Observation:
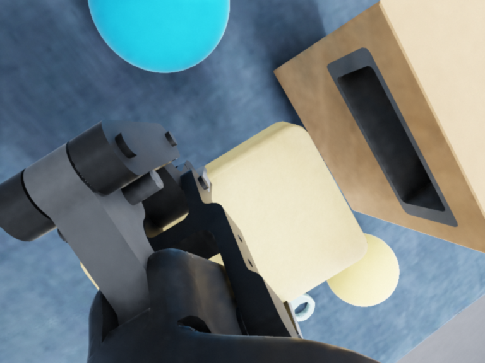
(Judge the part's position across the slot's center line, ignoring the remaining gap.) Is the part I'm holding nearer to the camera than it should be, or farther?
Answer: It's farther than it should be.
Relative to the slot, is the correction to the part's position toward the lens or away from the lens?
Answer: Toward the lens
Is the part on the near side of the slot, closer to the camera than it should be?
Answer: No
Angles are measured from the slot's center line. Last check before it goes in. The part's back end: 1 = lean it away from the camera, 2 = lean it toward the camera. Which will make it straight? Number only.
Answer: 2
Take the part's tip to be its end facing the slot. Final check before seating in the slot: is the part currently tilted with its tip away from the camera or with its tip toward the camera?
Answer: It is tilted with its tip 8° toward the camera.
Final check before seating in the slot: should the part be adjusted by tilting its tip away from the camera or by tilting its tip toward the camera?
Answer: It should be adjusted by tilting its tip 8° away from the camera.
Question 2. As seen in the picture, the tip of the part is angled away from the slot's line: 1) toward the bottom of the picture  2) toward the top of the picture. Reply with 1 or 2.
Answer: 1
